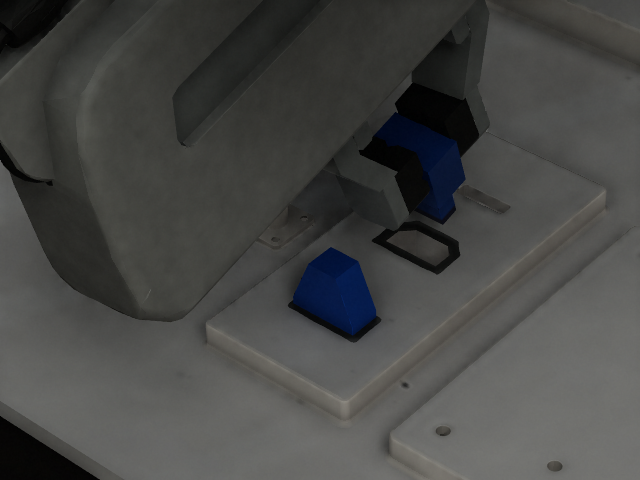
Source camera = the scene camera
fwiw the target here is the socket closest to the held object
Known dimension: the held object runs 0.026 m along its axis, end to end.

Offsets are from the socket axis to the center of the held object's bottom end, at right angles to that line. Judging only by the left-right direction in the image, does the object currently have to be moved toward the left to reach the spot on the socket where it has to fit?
Yes
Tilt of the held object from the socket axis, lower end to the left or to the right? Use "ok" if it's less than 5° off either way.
right
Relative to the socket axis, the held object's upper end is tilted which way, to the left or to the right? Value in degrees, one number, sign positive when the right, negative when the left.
-10
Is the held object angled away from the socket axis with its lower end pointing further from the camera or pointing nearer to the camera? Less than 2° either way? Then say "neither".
further
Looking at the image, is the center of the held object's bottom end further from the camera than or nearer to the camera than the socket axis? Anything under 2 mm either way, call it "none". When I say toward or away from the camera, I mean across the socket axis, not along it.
none
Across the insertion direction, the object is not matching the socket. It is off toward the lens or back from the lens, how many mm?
Toward the lens, 1 mm.
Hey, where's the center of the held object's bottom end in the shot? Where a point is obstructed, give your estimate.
[428, 202]
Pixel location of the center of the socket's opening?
[421, 244]
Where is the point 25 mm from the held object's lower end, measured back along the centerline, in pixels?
[412, 144]
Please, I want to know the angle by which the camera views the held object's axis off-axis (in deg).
40°
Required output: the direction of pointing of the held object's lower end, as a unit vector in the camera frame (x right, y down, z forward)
[0.21, 0.61, 0.77]
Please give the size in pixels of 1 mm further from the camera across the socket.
2.3
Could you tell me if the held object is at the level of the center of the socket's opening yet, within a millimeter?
no
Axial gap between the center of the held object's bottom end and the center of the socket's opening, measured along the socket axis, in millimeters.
16 mm
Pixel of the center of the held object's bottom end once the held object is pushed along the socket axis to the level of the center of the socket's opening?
[428, 247]
